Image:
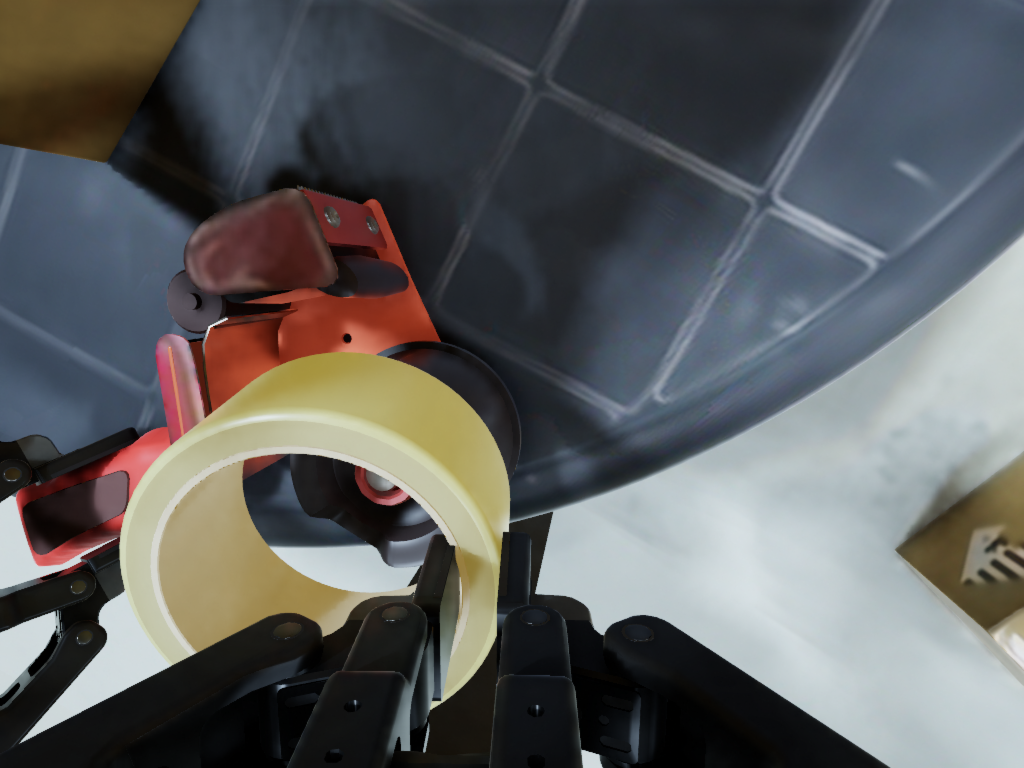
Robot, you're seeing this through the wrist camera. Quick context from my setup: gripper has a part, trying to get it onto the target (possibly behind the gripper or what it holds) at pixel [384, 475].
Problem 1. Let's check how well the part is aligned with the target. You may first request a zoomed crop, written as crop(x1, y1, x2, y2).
crop(70, 230, 560, 720)
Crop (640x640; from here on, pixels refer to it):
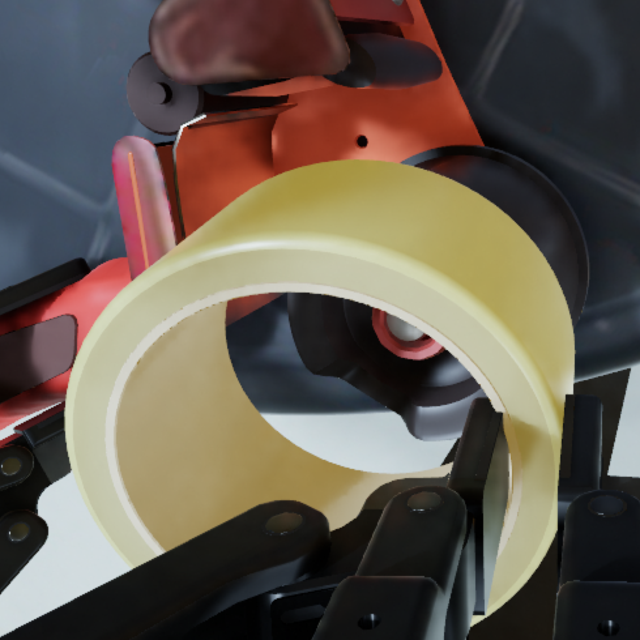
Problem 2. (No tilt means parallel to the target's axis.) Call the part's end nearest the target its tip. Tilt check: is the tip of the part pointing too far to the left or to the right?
left
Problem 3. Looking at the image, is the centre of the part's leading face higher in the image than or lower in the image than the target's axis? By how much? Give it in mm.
lower, 2.8 mm
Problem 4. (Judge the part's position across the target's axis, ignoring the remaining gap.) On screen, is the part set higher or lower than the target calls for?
lower
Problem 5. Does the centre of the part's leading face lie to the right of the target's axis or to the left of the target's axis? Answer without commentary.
left
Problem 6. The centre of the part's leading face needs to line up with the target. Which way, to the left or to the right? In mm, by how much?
right, 4.1 mm
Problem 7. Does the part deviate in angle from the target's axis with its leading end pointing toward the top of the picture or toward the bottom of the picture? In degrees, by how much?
up, 9°
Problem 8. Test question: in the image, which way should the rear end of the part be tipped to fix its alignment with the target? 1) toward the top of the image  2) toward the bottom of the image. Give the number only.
1
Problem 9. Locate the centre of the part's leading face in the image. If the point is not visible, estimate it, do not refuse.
(378, 345)
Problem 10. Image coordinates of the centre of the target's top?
(411, 320)
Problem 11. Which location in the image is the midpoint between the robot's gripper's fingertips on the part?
(537, 443)
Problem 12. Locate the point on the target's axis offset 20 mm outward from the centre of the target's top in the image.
(382, 346)
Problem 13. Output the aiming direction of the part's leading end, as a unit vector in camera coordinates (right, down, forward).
[0.02, -0.33, 0.94]
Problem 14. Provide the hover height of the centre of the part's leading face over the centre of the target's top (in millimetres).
12.5 mm
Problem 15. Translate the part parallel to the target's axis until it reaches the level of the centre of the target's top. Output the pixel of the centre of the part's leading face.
(396, 329)
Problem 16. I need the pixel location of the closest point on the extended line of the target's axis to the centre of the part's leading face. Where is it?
(393, 336)
